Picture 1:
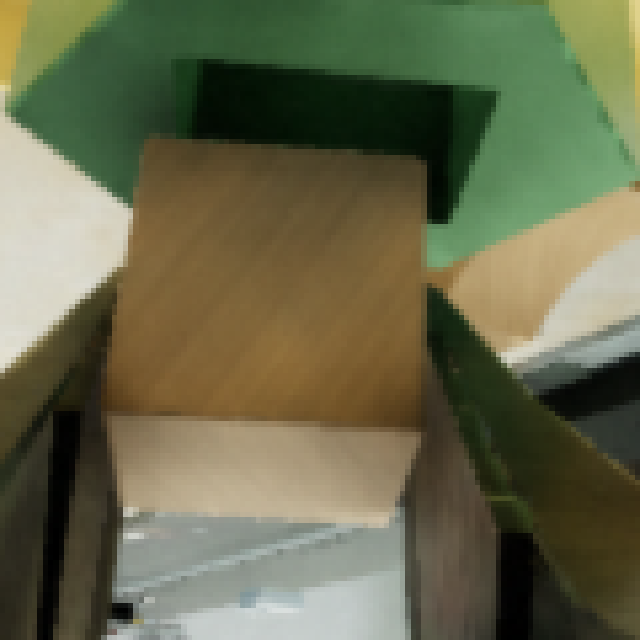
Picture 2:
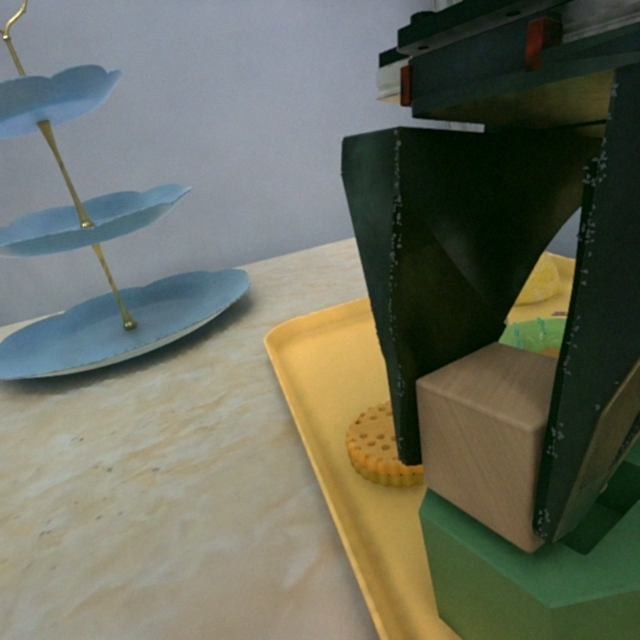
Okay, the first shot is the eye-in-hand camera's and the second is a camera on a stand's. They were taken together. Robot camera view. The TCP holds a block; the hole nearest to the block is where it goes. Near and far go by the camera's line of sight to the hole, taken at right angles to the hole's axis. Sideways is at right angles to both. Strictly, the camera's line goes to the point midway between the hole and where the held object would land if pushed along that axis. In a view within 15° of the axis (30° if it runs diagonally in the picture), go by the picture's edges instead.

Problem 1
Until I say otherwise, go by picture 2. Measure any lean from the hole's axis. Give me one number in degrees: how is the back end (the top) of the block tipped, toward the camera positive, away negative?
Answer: -3°
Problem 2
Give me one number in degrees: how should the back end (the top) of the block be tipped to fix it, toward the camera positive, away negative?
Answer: +3°
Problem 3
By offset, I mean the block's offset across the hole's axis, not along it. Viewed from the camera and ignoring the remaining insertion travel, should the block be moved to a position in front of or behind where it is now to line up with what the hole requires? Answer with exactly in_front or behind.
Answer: behind
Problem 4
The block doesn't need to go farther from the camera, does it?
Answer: Yes, it does.
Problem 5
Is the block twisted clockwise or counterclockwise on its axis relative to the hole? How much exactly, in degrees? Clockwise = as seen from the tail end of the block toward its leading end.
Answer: 1° counterclockwise
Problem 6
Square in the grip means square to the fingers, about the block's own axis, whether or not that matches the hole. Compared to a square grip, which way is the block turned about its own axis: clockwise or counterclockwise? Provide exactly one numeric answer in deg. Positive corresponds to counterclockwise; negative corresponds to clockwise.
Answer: -1
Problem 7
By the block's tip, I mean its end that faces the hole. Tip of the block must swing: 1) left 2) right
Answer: 2
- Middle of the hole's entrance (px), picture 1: (325, 149)
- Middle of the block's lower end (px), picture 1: (279, 212)
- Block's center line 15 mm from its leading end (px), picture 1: (269, 337)
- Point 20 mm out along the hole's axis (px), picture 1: (309, 329)
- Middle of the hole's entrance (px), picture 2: (556, 479)
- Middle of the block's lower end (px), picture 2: (511, 486)
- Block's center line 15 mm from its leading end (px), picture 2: (510, 433)
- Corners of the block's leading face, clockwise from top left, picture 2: (422, 485), (497, 437), (608, 488), (530, 557)
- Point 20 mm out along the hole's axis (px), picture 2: (551, 410)
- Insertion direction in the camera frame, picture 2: [0.22, 0.91, 0.34]
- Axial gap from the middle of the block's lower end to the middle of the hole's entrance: 2.7 mm
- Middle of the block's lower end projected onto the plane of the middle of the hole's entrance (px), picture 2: (512, 495)
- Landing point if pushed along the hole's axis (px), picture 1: (282, 190)
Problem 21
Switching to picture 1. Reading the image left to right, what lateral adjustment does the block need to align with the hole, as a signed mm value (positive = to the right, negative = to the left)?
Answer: +4.3 mm
